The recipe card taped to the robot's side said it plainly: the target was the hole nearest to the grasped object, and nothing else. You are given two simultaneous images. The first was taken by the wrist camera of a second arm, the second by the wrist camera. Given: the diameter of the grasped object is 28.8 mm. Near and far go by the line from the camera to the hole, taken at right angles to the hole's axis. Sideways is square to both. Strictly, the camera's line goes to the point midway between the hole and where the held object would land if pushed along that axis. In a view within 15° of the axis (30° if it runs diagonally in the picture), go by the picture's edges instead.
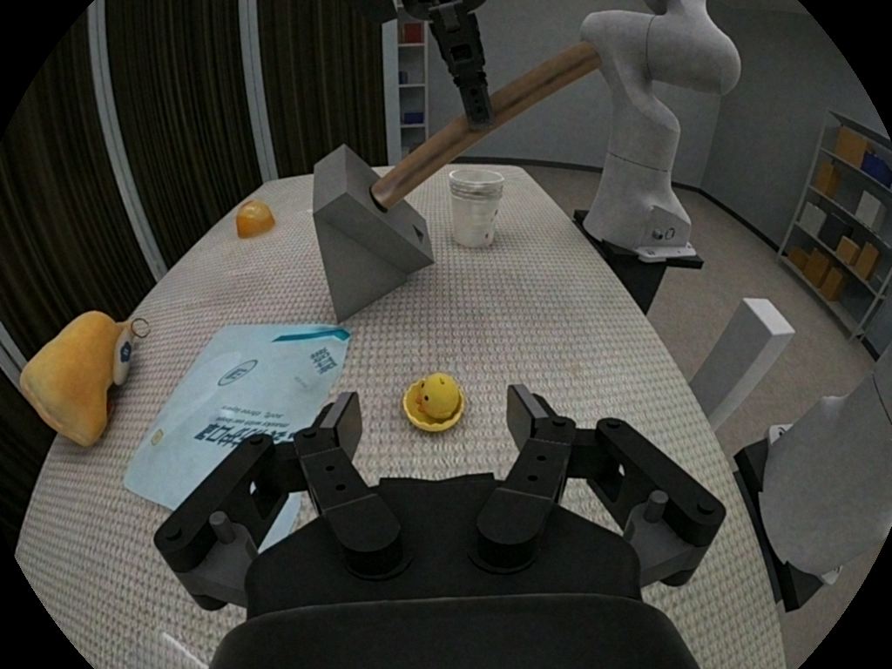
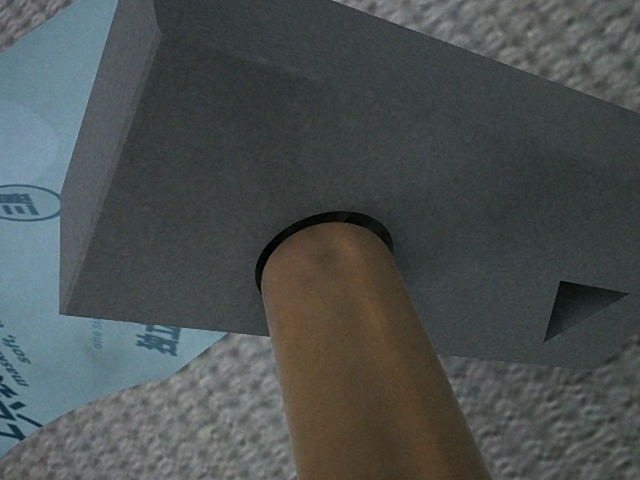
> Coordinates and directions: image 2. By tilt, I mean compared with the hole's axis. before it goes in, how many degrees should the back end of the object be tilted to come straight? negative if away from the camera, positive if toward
-10.6°

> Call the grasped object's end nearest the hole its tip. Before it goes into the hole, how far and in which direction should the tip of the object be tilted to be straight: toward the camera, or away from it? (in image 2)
10.6° toward the camera
